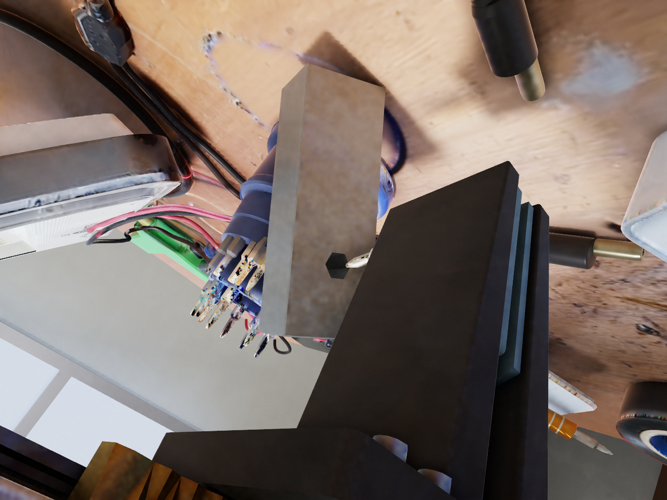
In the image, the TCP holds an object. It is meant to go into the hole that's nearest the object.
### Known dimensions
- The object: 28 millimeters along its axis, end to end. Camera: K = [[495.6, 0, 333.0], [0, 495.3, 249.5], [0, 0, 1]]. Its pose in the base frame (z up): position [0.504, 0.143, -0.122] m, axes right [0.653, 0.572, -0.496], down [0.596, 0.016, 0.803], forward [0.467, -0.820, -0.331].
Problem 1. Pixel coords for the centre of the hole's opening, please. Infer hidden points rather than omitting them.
[337, 265]
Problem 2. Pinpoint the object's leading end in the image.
[346, 265]
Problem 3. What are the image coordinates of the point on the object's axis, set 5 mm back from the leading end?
[360, 261]
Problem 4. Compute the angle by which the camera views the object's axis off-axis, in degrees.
49.1 deg
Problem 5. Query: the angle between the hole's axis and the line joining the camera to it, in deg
27.8 deg
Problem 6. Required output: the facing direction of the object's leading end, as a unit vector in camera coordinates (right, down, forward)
[-0.69, 0.28, 0.66]
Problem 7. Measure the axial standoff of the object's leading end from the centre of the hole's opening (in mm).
3.0 mm
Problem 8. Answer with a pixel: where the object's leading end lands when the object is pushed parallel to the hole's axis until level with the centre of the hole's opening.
[341, 266]
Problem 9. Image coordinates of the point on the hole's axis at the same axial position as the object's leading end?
[343, 265]
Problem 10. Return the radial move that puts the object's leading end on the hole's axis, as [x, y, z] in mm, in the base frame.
[-0.9, -0.2, 0.4]
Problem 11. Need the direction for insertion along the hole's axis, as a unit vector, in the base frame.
[0.17, -0.99, 0.00]
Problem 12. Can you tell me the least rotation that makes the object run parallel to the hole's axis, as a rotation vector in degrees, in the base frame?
[20, 3, 8]
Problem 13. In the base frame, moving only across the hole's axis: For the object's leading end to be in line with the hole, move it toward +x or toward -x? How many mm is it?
-x, 0.9 mm
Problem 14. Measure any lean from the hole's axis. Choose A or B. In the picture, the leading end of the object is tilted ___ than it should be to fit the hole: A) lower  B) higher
A
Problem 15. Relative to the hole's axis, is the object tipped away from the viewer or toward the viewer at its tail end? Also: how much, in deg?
Away, 19.5 deg
